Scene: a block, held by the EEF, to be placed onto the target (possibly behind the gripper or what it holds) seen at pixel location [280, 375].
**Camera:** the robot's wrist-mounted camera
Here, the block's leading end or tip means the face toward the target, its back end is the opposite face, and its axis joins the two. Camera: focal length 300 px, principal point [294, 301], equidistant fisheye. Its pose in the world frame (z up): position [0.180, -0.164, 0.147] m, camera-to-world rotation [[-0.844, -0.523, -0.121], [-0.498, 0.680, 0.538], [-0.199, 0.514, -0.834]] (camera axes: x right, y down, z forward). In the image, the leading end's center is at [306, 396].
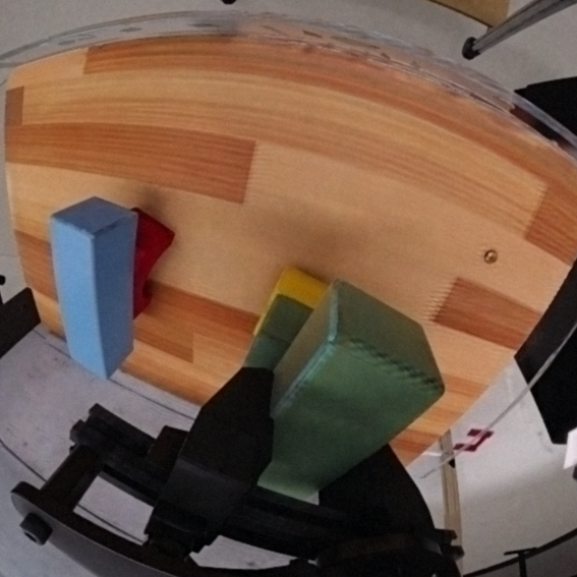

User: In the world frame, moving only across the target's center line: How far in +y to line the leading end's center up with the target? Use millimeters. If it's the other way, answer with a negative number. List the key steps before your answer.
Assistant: Move right ≈ -10.9 mm, along [-0.94, -0.34, 0.00]
Move away from the camera ≈ 1.7 mm, along [-0.34, 0.94, 0.00]
y: -10.9 × -0.34 + 1.7 × 0.94 = 5.3 mm
=> 5.3
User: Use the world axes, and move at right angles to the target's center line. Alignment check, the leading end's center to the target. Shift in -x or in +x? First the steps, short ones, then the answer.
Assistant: Move right ≈ -10.9 mm, along [-0.94, -0.34, 0.00]
Move away from the camera ≈ 1.7 mm, along [-0.34, 0.94, 0.00]
x: -10.9 × -0.94 + 1.7 × -0.34 = 9.7 mm
=> +x
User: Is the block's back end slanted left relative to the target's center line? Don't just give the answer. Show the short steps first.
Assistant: Leading end at [306, 396]
20 mm back along its center line: [299, 442]
If it were straight, that would be at [294, 444]
The difference has a component of 3.9 px right
At about 3.33 px/mm, that's 3.9 / 3.33 = 1.2 mm
Its back end leans asin(1.2 / 20) = 3° that way, so its leading end points left
=> no
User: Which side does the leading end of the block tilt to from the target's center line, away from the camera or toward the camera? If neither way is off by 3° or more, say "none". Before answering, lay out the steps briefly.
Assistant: If it were straight, the block would be seen about 50° from end-on
It's seen about 46° from end-on
Its back end leans 50 - 46 = 4° toward the camera, so its leading end points away from the camera
=> away
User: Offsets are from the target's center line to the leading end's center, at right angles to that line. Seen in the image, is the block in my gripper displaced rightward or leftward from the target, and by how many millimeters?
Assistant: Rightward, 10.9 mm
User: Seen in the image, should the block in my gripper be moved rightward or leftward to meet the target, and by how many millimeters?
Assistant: Leftward, 10.9 mm
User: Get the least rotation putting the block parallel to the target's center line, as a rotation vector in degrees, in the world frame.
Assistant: [-6, 1, 0]
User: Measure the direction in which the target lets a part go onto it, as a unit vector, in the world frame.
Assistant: [0.00, 0.00, -1.00]
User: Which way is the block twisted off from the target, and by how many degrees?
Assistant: Clockwise, 8°
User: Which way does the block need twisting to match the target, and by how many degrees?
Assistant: Counterclockwise, 8°
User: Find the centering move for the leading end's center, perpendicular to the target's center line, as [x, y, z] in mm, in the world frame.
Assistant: [9.7, 5.4, 0.0]
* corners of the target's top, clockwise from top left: [252, 331], [333, 364], [303, 410], [235, 383]
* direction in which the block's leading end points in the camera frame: [0.13, -0.45, 0.88]
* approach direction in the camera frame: [0.20, -0.51, 0.83]
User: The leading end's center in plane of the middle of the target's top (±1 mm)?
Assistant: no
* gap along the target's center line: 7.9 mm
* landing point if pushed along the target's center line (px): [309, 380]
